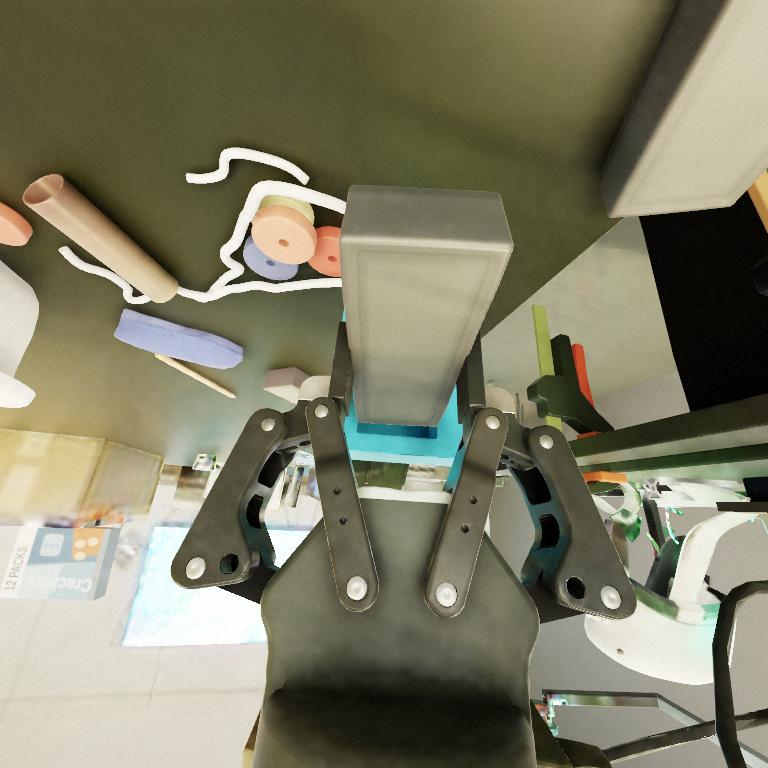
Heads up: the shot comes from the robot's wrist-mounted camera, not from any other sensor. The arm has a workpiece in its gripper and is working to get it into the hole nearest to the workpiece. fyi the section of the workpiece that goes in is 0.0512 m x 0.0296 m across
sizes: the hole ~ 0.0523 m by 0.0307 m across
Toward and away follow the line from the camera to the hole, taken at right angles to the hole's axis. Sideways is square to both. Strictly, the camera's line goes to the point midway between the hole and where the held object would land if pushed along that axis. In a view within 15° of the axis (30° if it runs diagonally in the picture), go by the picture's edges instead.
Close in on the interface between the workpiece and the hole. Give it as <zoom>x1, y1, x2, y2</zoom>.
<zoom>150, 120, 530, 500</zoom>
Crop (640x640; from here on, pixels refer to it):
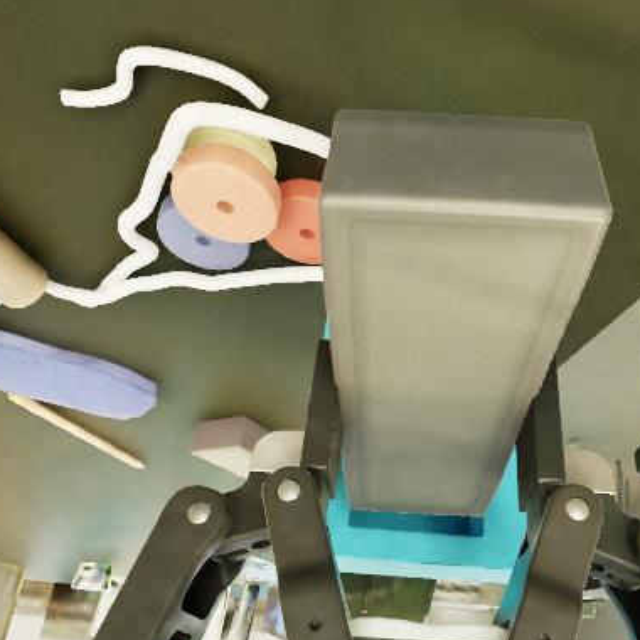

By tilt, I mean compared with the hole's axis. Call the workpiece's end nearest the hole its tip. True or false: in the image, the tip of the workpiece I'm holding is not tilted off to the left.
True

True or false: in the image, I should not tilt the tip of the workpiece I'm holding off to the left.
False

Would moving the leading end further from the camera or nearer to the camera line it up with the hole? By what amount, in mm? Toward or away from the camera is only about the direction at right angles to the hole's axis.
Nearer, 2.7 mm

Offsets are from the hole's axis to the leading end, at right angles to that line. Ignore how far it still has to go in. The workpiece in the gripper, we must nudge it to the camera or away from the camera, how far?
To the camera, 2.7 mm.

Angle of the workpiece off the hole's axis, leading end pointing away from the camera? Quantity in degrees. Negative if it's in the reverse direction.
-8.0

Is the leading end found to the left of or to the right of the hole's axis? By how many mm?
Left, 2.4 mm

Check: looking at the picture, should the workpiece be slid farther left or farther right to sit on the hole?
Farther right

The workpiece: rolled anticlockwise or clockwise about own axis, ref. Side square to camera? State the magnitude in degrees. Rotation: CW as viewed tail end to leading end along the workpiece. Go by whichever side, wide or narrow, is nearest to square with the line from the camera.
Anticlockwise, 5.9°
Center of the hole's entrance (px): (418, 493)
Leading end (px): (417, 479)
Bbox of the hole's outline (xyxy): [347, 450, 483, 537]
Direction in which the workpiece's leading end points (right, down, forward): [-0.03, 0.52, 0.85]
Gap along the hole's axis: 6.6 mm
